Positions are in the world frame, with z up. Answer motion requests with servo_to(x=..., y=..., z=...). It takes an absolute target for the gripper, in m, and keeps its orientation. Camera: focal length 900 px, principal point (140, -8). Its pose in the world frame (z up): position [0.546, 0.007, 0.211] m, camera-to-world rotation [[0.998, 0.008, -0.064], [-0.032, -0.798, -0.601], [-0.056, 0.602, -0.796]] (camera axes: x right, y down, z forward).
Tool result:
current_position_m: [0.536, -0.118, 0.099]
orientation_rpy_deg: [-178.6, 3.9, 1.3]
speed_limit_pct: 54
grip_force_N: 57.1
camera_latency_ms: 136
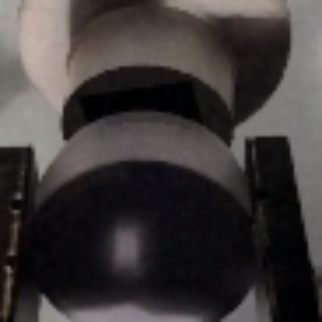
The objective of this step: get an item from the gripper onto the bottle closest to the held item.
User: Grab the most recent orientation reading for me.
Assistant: [-178.6, 3.9, 1.3]

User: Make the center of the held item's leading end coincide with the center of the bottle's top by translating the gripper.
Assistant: servo_to(x=0.536, y=-0.109, z=0.091)
